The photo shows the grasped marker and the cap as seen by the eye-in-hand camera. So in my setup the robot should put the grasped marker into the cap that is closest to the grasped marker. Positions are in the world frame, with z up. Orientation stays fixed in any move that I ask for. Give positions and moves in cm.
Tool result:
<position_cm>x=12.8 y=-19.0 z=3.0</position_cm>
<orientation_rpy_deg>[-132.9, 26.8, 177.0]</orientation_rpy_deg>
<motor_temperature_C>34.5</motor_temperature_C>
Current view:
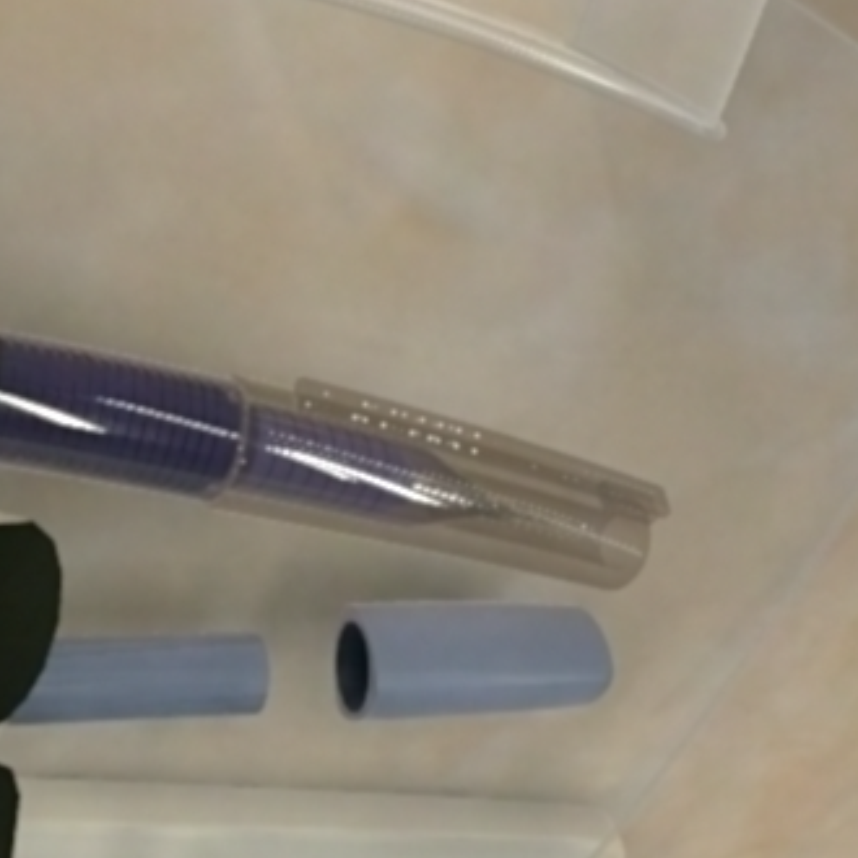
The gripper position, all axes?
x=12.8 y=-19.0 z=3.0
